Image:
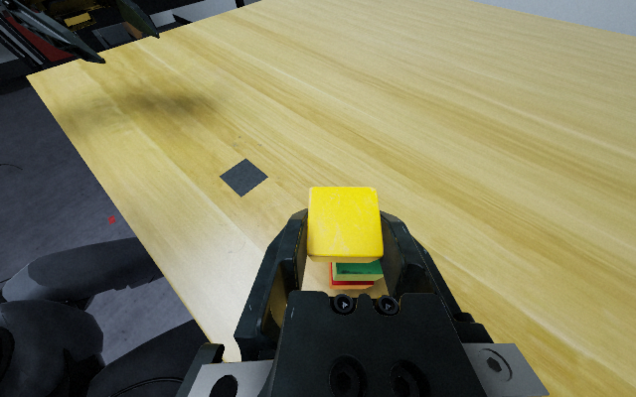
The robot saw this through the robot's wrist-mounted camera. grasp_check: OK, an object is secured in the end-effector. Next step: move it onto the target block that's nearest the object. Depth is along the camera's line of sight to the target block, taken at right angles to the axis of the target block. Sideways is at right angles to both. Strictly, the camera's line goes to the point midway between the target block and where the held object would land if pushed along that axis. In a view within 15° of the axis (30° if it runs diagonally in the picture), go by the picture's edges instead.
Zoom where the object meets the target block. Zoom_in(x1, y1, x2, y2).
zoom_in(260, 170, 430, 340)
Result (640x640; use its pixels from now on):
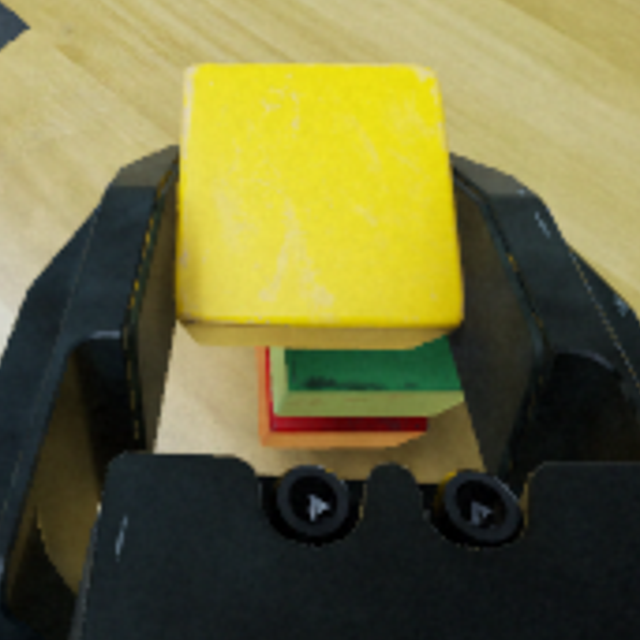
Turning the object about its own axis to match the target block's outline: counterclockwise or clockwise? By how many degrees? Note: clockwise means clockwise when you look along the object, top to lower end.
1° counterclockwise
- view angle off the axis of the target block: 20°
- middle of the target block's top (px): [376, 291]
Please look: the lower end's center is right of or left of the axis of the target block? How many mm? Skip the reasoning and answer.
18 mm left
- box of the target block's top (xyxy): [278, 204, 489, 391]
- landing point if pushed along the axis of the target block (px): [290, 268]
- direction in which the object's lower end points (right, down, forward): [0.04, 0.39, 0.92]
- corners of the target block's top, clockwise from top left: [278, 204], [454, 204], [489, 391], [287, 391]
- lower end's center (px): [298, 242]
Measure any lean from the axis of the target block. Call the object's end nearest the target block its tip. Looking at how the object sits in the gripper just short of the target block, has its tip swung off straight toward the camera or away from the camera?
Its tip has swung 8° away from the camera.
